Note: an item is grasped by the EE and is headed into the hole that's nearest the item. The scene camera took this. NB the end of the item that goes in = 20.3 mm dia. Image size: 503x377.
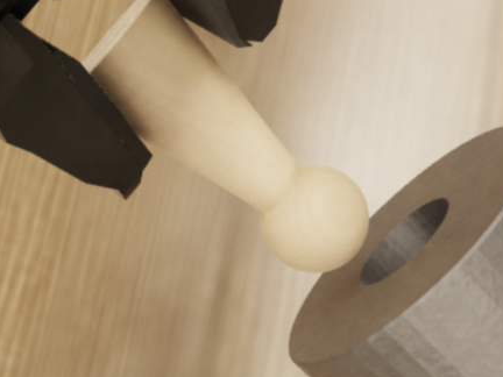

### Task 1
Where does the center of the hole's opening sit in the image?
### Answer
(403, 241)
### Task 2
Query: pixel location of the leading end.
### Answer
(352, 252)
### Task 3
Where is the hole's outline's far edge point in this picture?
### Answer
(391, 230)
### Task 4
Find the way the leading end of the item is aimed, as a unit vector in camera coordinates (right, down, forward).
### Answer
[0.74, 0.61, 0.29]
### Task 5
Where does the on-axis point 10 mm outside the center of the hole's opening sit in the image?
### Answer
(367, 205)
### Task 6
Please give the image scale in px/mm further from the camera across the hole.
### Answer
1.5
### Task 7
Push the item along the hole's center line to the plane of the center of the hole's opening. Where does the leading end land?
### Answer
(375, 274)
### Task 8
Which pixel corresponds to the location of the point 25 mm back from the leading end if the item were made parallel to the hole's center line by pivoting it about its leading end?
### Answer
(259, 161)
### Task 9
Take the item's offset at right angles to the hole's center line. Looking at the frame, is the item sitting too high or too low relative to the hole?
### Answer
Too low
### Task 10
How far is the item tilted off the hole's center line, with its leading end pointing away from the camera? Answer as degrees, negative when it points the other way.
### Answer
6
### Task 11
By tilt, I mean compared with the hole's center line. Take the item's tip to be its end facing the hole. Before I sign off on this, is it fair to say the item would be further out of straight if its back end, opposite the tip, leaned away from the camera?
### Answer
No
